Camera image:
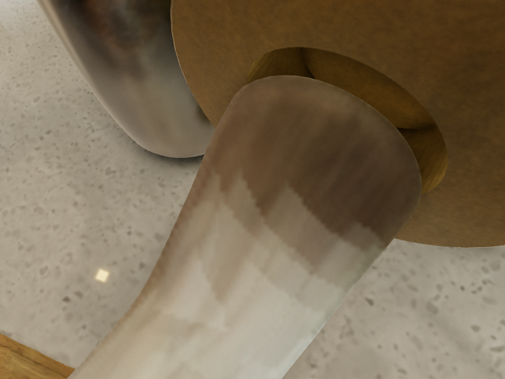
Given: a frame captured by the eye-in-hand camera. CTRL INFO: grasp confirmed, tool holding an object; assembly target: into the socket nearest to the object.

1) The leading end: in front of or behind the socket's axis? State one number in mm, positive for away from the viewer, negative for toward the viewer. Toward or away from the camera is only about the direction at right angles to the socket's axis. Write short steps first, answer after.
Leading end at (327, 140), socket at (335, 134)
Gap along the axis ≈ 3.8 mm
Pushed straight in, it lands at (335, 128)
Its miss has a component of 4.6 px toward the viewer
Scale that way ≈ 2.5 px/mm
Offset = 4.6 / 2.5 = 1.8 mm
Answer: -1.8
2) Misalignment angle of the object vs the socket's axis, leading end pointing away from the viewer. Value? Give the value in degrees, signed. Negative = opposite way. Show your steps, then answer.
If it were straight, the object would be seen about 58° from end-on
It's seen about 58° from end-on
Its back end leans 58 - 58 = 0°
Answer: 0
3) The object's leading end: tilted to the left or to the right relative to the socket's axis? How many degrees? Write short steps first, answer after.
Leading end at (327, 140)
50 mm back along its center line: (207, 329)
If it were straight, that would be at (206, 329)
The difference has a component of 0.6 px to the right
At about 5.05 px/mm, that's 0.6 / 5.05 = 0.1 mm
Its back end leans asin(0.1 / 50) = 0° that way
Answer: 0 degrees
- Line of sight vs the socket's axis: 56 degrees
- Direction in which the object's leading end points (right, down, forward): [0.55, -0.81, 0.22]
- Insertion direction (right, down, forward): [0.55, -0.80, 0.23]
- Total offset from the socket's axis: 2.0 mm
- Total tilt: 0 degrees
